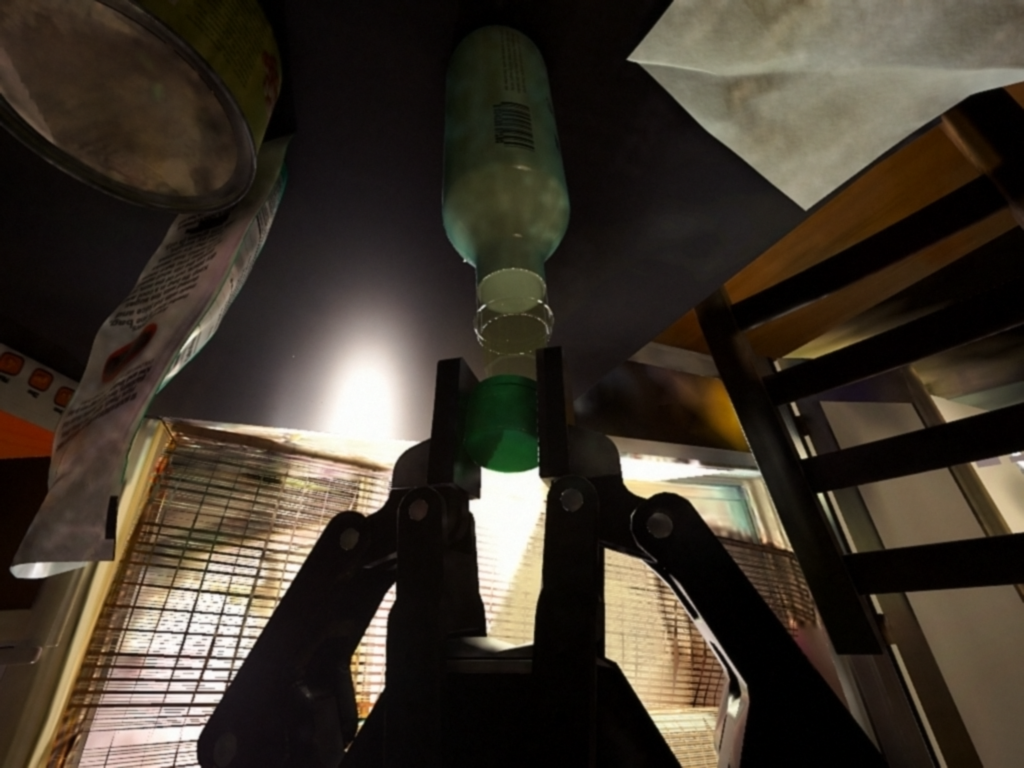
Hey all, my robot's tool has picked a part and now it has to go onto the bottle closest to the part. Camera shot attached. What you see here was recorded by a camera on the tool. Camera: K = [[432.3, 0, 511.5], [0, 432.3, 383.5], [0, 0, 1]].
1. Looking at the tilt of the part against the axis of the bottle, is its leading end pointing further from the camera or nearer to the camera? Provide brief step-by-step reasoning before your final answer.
If it were straight, the part would be seen about 64° from end-on
It's seen about 51° from end-on
Its tail end leans 64 - 51 = 13° nearer to the camera, so its leading end points further from the camera
Answer: further

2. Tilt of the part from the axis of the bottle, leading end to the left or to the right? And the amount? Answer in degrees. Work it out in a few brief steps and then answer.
Leading end at (510, 401)
10 mm back along its center line: (508, 428)
If it were straight, that would be at (512, 431)
The difference has a component of 3.4 px to the left
At about 3.39 px/mm, that's 3.4 / 3.39 = 1.0 mm
Its tail end leans asin(1.0 / 10) = 6° that way, so its leading end points to the right
Answer: right, 6°

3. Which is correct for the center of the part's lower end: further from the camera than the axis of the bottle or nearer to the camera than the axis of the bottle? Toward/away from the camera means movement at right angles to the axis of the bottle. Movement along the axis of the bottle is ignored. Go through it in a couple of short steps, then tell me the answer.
Leading end at (510, 401), bottle at (517, 371)
Gap along the axis ≈ 7.6 mm
Pushed straight on, it lands at (509, 379)
Its miss has a component of 7.8 px further from the camera
Scale that way ≈ 1.56 px/mm
Offset = 7.8 / 1.56 = 5.0 mm
Answer: further

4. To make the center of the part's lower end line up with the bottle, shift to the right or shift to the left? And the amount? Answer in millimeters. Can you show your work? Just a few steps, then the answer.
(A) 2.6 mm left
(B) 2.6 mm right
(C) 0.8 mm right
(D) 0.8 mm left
Leading end at (510, 401), bottle at (517, 371)
Gap along the axis ≈ 7.6 mm
Pushed straight on, it lands at (509, 379)
Its miss has a component of 8.3 px to the left
Scale that way ≈ 3.21 px/mm
Offset = 8.3 / 3.21 = 2.6 mm
Answer: B

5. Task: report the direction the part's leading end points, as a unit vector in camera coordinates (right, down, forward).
[0.05, -0.75, 0.65]

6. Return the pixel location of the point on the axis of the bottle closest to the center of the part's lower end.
(518, 393)

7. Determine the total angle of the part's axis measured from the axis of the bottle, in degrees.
14°
